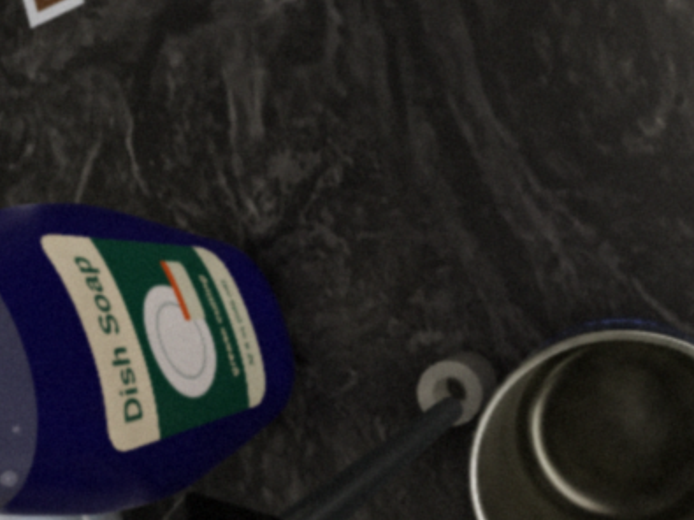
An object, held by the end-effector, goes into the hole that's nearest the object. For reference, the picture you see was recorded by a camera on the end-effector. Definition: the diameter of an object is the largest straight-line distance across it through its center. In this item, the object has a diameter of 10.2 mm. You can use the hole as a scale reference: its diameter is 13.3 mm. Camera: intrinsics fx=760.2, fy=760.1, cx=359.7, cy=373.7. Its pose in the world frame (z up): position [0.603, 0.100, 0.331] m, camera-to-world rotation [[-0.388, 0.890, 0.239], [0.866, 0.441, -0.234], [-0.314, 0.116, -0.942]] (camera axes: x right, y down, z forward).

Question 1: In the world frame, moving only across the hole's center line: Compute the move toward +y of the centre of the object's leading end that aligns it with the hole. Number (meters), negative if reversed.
-0.0033
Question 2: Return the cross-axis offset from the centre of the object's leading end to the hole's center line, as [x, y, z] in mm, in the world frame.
[-5.1, -3.3, 0.0]
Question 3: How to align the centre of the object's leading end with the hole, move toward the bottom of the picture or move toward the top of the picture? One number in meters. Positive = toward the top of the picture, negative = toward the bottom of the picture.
0.0060
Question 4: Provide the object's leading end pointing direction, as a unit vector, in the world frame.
[-0.01, 0.00, -1.00]
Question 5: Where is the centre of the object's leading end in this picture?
[450, 409]
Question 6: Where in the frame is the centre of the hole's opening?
[449, 393]
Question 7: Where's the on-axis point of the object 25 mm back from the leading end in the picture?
[435, 421]
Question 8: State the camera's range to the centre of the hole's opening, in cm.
30.1 cm
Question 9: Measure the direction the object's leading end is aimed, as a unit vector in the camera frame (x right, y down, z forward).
[0.32, -0.13, 0.94]
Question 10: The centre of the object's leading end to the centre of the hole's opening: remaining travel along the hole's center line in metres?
Can't tell exactly from nearly end-on: probably 0.0000 to 0.0060 m. A look from the side would help.
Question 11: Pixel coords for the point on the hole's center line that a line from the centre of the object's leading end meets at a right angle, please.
[448, 394]
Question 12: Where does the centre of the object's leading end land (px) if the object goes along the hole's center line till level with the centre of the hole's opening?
[451, 408]
